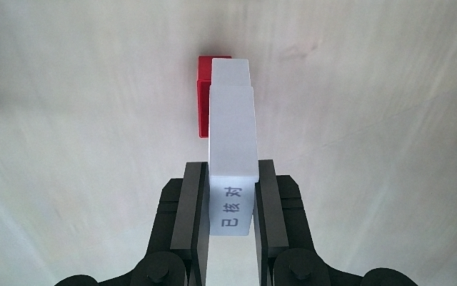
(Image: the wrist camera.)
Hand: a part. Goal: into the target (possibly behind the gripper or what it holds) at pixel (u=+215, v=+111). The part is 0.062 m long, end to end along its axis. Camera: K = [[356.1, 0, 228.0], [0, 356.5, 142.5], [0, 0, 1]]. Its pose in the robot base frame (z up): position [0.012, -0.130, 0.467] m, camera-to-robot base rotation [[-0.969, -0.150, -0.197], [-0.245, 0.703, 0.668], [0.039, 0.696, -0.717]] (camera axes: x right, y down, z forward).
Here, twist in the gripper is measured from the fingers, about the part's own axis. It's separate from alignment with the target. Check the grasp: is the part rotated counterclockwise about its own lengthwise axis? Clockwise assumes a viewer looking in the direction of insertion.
No
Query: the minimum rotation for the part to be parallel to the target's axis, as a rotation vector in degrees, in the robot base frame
[1, -1, 0]
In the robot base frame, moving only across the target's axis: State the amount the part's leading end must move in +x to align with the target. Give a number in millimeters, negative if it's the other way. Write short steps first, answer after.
Move right ≈ -6.1 mm, along [-0.96, -0.26, 0.00]
Move away from the camera ≈ 17.6 mm, along [-0.26, 0.96, 0.00]
x: -6.1 × -0.96 + 17.6 × -0.26 = 1.3 mm
Answer: 1.3
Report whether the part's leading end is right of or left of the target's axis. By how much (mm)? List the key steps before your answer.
Leading end at (228, 92), target at (215, 111)
Gap along the axis ≈ 8.9 mm
Pushed straight in, it lands at (227, 80)
Its miss has a component of 12.7 px right
Scale that way ≈ 2.08 px/mm
Offset = 12.7 / 2.08 = 6.1 mm
Answer: Right, 6.1 mm
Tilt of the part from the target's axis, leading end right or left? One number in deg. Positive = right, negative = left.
1
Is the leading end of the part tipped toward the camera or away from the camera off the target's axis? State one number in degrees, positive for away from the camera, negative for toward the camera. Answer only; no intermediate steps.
-1
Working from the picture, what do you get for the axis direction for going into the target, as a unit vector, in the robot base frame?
[0.00, 0.00, -1.00]
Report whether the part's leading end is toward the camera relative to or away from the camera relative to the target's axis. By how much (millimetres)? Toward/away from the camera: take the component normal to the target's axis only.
Toward, 17.6 mm
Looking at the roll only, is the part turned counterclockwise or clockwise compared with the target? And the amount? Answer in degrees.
Clockwise, 2°
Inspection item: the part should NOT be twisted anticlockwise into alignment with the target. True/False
False
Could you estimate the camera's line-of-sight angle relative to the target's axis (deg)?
39°
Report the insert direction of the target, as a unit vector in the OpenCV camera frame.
[-0.04, -0.70, 0.72]
